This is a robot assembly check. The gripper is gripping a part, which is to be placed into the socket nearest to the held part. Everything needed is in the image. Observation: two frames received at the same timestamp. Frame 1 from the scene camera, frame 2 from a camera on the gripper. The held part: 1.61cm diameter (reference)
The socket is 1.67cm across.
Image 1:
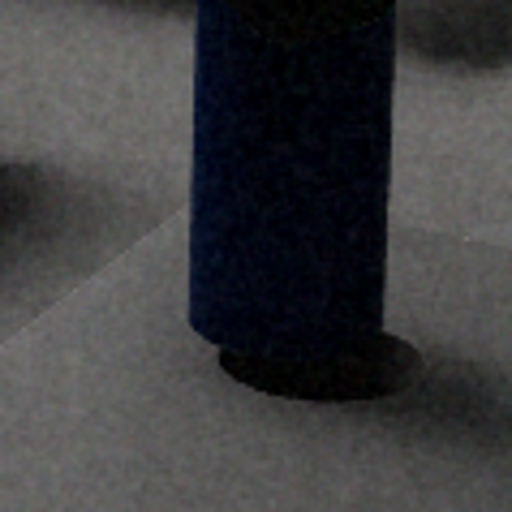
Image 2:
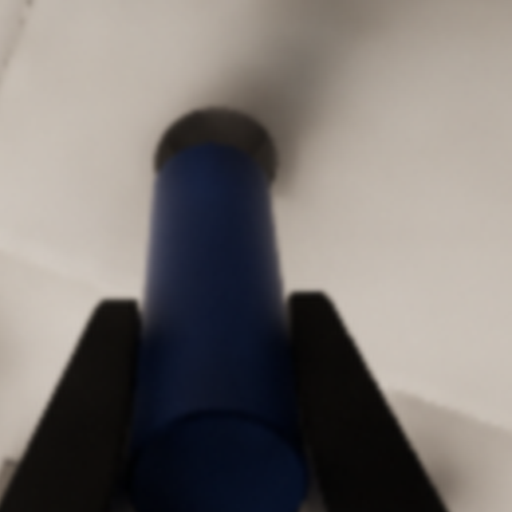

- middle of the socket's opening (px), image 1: (322, 359)
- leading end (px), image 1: (285, 323)
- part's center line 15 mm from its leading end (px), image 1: (291, 153)
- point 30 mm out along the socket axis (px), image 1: (340, 14)
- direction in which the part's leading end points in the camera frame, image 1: [-0.06, 0.91, 0.41]
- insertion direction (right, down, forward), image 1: [-0.07, 0.91, 0.40]
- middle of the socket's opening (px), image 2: (216, 164)
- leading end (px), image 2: (211, 194)
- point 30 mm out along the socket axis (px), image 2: (218, 297)
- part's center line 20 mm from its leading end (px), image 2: (213, 283)
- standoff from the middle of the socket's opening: 2.7 mm
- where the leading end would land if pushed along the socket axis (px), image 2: (211, 184)
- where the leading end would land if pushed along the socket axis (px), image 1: (284, 354)

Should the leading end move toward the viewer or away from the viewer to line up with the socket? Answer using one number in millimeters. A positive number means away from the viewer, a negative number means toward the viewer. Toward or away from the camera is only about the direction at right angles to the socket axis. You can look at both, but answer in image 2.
-3.2

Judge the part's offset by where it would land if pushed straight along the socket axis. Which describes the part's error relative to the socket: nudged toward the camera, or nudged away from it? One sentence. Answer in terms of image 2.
It's nudged away from the camera.

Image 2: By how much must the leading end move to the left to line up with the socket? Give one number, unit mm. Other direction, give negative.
-0.7

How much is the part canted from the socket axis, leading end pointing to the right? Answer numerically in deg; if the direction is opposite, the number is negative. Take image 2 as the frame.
-1

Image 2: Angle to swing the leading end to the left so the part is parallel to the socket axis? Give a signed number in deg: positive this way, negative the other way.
-1
